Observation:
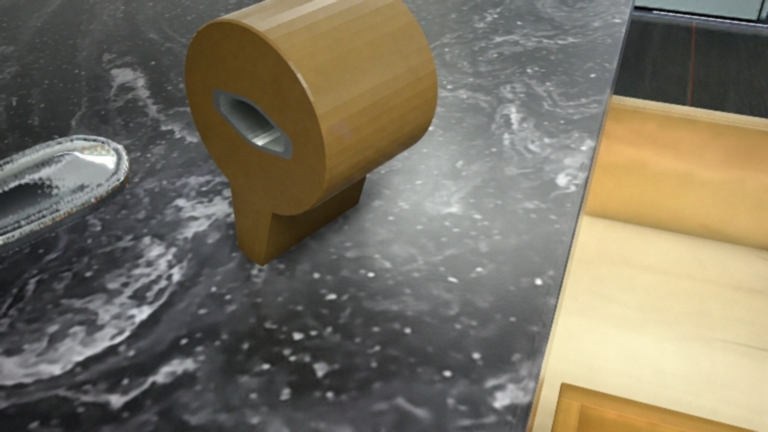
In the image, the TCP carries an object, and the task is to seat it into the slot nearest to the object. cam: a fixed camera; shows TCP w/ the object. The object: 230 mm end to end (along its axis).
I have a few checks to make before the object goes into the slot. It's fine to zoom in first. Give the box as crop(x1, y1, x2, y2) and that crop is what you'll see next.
crop(0, 0, 430, 430)
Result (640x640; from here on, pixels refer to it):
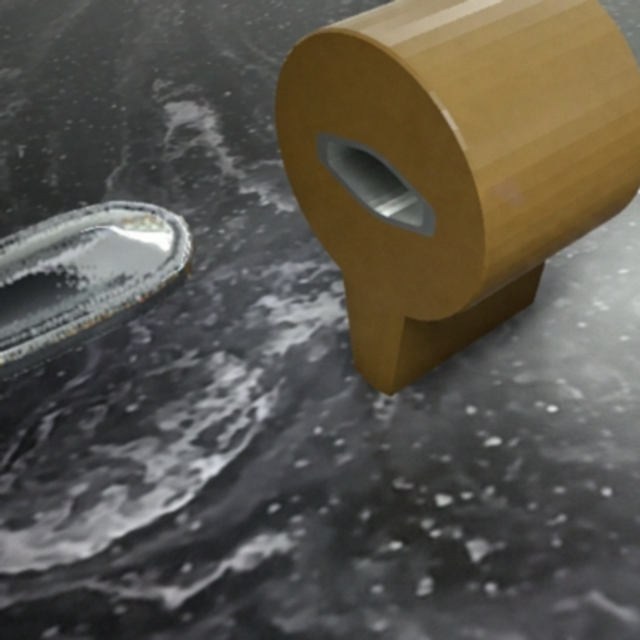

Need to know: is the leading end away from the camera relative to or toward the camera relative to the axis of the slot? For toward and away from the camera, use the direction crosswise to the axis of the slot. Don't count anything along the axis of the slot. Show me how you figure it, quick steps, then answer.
Leading end at (184, 225), slot at (373, 183)
Gap along the axis ≈ 29.2 mm
Pushed straight in, it lands at (351, 147)
Its miss has a component of 3.8 px away from the camera
Scale that way ≈ 3.7 px/mm
Offset = 3.8 / 3.7 = 1.0 mm
Answer: Away

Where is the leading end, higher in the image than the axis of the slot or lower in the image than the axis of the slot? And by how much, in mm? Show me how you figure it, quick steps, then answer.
Leading end at (184, 225), slot at (373, 183)
Gap along the axis ≈ 29.2 mm
Pushed straight in, it lands at (351, 147)
Its miss has a component of 41.9 px up in the image
Scale that way ≈ 6.83 px/mm
Offset = 41.9 / 6.83 = 6.1 mm
Answer: Higher, 6.1 mm

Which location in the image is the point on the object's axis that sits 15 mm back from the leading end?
(80, 271)

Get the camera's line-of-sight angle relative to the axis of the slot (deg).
57 degrees

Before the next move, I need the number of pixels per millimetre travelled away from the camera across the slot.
3.7

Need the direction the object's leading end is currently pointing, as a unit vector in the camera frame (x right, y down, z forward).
[0.67, -0.44, 0.60]
